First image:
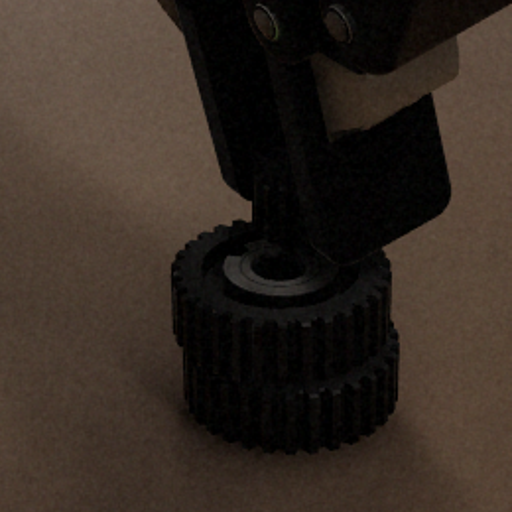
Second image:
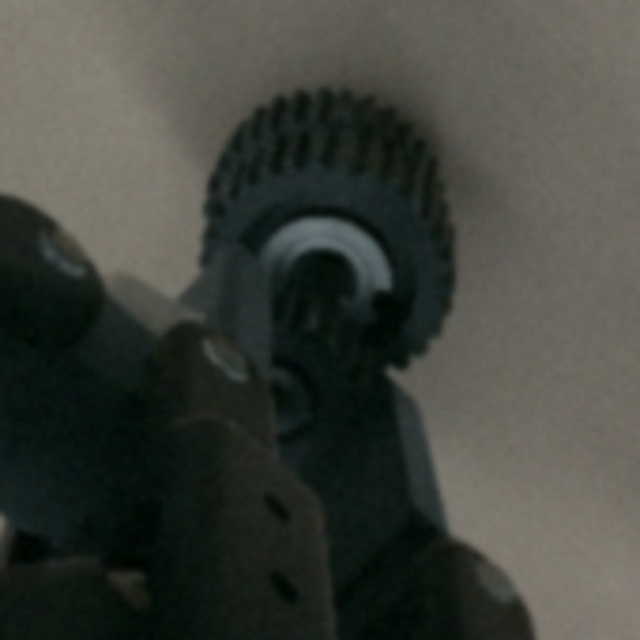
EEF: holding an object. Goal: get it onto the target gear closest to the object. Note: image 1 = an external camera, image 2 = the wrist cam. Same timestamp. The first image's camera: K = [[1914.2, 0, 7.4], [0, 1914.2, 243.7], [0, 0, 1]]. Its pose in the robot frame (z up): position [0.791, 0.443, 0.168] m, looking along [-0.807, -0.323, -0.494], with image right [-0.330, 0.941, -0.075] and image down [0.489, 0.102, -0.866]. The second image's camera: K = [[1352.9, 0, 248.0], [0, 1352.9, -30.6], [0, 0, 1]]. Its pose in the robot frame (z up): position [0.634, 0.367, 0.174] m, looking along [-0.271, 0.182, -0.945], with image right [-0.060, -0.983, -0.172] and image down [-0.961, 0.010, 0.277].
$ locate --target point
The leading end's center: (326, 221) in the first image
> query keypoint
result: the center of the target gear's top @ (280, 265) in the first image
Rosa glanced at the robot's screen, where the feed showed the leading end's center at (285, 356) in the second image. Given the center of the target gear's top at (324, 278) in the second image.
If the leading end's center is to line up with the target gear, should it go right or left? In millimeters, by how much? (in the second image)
Right, 2.3 mm
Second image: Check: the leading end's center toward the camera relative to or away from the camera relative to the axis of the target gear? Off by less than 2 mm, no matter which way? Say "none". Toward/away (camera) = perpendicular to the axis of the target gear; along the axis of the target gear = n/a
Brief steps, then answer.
The second image: leading end at (285, 356), target gear at (324, 278)
The first image: leading end at (326, 221), target gear at (280, 265)
Let g be the gap along the axis, d the offset away from the second image's camera, and s the offset to the right in the second image
s ≈ -2.3 mm
In the second image it looks 10.6 mm out along the axis: 0.5 g + 0.87 d + 0.01 s = 10.6
In the first image it looks 6.7 mm out along the axis: 0.86 g + 0.45 d + 0.24 s = 6.7
Solving: g = 2.9 mm, d = 10.5 mm
So: Away
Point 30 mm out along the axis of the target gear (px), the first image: (279, 82)
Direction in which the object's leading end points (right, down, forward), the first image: [0.07, 0.87, 0.50]
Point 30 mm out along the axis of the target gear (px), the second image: (290, 418)
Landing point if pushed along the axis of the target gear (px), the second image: (288, 344)
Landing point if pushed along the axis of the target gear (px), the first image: (326, 237)
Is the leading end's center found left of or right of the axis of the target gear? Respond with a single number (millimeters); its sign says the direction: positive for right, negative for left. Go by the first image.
6.9
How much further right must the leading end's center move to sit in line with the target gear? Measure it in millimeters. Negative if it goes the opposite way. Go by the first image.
-6.9
